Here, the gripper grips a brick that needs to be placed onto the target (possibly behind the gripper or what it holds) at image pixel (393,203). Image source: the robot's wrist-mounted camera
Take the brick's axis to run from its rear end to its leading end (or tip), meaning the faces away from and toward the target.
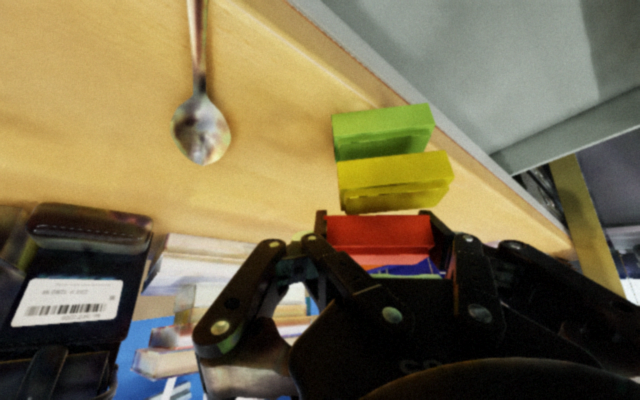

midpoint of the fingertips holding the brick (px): [369, 219]
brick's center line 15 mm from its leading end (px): [374, 246]
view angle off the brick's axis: 69.6°
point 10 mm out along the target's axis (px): [396, 218]
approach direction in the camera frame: [-0.06, -0.90, 0.44]
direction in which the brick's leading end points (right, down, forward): [0.00, -0.89, 0.45]
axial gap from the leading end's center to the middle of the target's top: 5.9 mm
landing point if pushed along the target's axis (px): [370, 216]
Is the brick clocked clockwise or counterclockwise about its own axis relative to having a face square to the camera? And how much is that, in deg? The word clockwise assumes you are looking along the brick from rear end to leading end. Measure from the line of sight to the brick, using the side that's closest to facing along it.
12.4° clockwise
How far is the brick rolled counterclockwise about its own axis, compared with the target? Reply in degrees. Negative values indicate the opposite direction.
-5.0
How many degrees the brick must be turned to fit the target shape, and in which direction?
5.0° counterclockwise
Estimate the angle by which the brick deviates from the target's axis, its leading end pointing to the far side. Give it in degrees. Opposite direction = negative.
1.4
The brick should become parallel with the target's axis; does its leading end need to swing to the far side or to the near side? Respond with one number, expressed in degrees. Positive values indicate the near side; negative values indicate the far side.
1.4
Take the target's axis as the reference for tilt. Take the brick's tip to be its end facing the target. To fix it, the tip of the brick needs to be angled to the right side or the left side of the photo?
It needs to be angled to the left side.
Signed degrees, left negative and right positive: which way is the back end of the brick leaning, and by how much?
-3.3°
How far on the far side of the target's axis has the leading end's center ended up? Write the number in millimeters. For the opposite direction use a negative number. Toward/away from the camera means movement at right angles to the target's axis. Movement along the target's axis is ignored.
14.7
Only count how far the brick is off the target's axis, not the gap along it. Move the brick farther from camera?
No
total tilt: 3.6°
